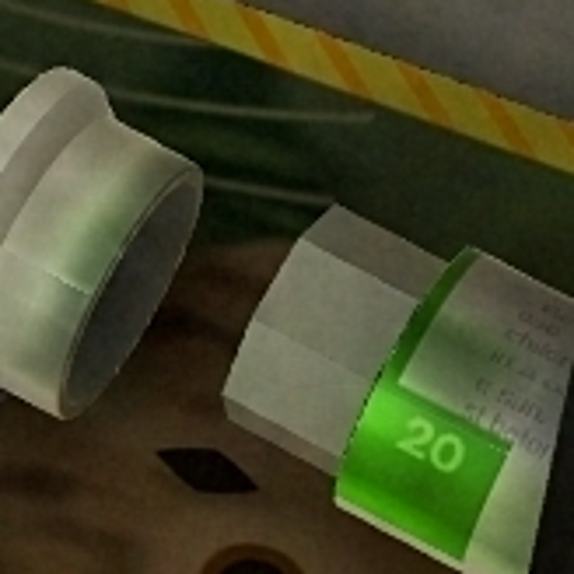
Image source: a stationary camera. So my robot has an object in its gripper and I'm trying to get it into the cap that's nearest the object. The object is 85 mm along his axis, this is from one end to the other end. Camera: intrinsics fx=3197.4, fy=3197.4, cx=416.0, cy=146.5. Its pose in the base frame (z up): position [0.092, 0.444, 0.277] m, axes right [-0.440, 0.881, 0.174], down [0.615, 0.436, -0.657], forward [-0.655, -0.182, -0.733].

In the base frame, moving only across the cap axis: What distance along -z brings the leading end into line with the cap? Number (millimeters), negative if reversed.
5
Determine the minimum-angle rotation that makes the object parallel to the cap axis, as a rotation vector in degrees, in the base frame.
[-1, 0, 0]
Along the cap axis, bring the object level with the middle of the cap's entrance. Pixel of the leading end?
(153, 243)
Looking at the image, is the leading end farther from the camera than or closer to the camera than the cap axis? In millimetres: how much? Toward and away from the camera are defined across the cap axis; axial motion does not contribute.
2 mm closer
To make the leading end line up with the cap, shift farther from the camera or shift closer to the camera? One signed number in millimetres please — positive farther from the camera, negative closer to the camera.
2
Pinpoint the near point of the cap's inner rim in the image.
(107, 280)
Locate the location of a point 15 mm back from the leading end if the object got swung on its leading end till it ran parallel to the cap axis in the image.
(413, 382)
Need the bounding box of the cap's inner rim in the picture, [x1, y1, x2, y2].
[66, 181, 196, 403]
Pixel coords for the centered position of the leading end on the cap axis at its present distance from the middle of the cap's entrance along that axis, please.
(259, 360)
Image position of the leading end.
(280, 311)
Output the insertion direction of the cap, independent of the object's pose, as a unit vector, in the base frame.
[0.00, -1.00, 0.03]
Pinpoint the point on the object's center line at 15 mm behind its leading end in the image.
(413, 381)
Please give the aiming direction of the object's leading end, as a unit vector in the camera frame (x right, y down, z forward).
[-0.88, -0.45, 0.18]
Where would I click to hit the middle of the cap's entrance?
(132, 293)
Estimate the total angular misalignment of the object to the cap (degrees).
1
